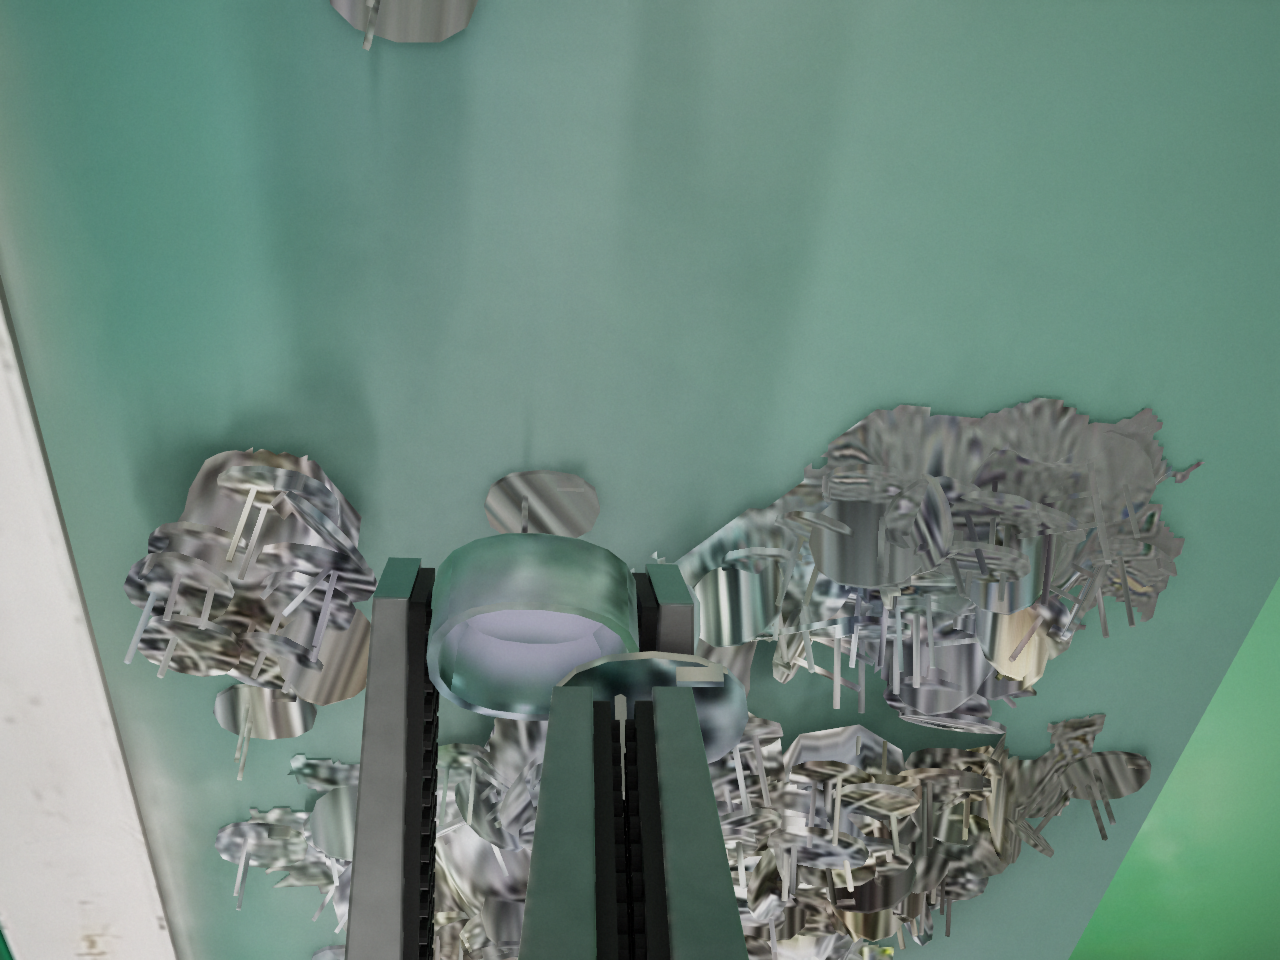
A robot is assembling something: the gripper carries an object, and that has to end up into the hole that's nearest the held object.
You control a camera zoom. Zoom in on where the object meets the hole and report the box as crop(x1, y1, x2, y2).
crop(350, 310, 970, 930)
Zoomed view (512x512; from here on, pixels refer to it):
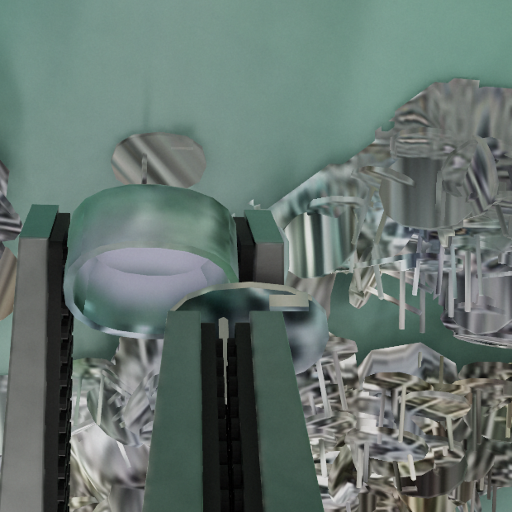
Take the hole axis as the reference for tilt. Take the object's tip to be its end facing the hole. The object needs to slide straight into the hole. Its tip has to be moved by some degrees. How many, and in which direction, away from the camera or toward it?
5.3 degrees, toward the camera.
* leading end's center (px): (247, 331)
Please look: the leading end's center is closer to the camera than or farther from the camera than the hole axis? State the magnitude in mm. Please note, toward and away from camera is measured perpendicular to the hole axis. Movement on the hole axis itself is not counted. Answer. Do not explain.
closer, 2.5 mm
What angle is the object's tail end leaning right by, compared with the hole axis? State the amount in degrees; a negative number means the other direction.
-0.8
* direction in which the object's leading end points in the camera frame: [-0.03, -0.61, 0.79]
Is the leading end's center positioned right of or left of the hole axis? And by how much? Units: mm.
right, 14.3 mm
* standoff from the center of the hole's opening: 9.9 mm
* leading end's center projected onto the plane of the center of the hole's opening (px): (243, 279)
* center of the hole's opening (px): (151, 292)
